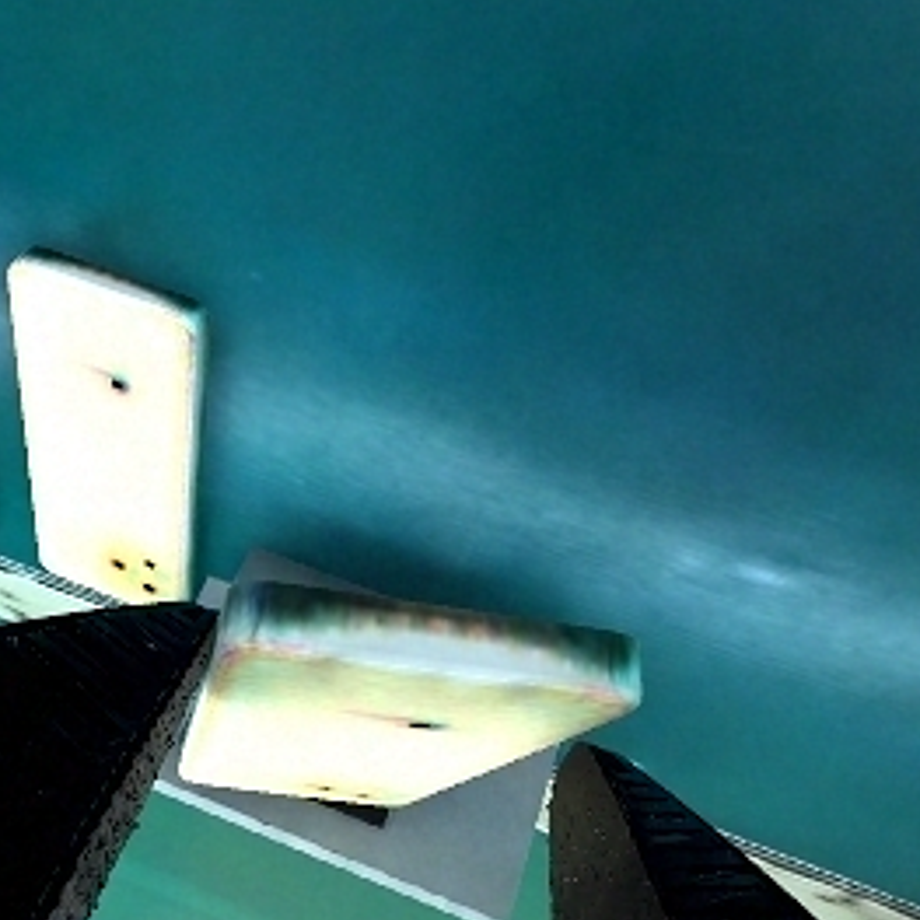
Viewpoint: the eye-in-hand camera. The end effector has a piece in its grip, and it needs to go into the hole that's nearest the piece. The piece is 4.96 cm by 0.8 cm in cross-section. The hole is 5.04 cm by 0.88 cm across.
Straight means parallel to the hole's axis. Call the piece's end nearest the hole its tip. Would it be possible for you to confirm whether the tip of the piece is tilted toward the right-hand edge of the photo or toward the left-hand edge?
It is tilted toward the left-hand edge.
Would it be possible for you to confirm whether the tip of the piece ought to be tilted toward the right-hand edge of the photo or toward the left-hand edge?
It ought to be tilted toward the right-hand edge.
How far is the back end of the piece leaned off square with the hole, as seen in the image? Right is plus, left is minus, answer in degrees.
8.1°
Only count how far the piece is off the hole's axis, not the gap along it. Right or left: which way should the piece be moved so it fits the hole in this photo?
left
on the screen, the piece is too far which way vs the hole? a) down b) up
a
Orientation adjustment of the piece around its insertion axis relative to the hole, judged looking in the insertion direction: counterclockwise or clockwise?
clockwise
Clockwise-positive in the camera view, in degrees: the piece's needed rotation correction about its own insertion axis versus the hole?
15.8°
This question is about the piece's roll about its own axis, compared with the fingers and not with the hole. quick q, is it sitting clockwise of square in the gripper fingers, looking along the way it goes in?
no
